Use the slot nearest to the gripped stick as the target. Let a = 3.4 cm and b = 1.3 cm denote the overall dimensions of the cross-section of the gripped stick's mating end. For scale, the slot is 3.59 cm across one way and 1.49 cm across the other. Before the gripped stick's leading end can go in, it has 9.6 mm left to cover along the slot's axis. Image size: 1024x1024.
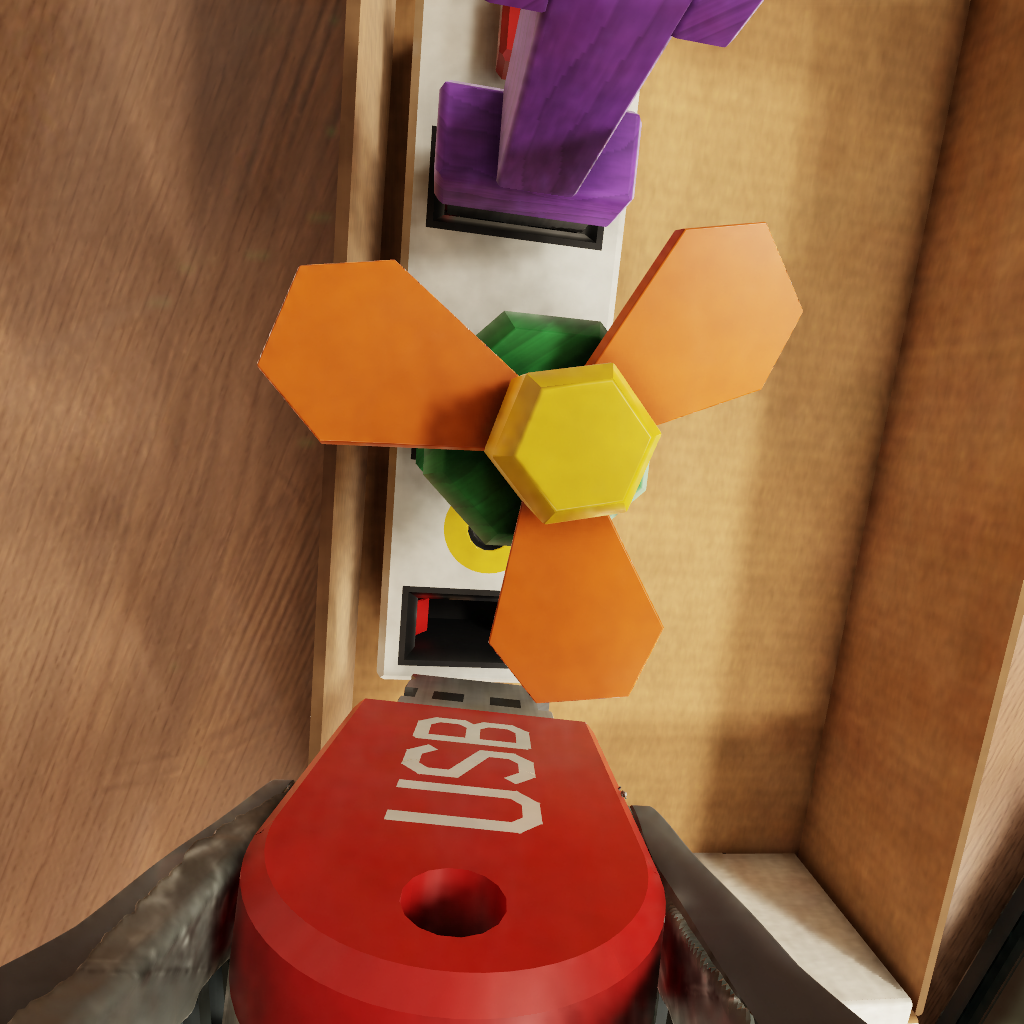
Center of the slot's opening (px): [481, 629]
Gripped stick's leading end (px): [476, 704]
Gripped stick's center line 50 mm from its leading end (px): [466, 791]
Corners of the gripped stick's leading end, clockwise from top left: [414, 672], [543, 686], [538, 735], [408, 721]
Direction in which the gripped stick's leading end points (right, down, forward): [-0.03, 0.02, 1.00]
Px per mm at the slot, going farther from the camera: 3.5
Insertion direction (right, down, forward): [-0.13, -0.17, 0.98]
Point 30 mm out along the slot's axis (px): [492, 679]
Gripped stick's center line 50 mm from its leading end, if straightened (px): [496, 844]
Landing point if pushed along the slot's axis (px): [473, 686]
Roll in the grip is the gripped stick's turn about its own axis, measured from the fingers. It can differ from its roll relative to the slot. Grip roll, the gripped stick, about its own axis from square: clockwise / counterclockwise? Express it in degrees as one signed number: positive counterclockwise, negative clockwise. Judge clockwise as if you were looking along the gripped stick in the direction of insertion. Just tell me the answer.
-2
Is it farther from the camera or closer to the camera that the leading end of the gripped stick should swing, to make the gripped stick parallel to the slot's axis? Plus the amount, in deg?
Closer, 12°
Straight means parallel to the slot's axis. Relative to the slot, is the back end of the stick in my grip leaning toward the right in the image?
No
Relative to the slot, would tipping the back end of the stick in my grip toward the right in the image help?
Yes
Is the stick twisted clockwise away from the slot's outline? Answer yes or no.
Yes
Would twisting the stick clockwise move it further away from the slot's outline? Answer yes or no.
Yes
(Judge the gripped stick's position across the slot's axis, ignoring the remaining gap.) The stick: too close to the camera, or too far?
Too far
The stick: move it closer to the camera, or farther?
Closer
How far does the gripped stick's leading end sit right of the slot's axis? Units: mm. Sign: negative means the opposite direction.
-4.6
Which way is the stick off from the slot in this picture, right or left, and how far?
Left, 4.6 mm
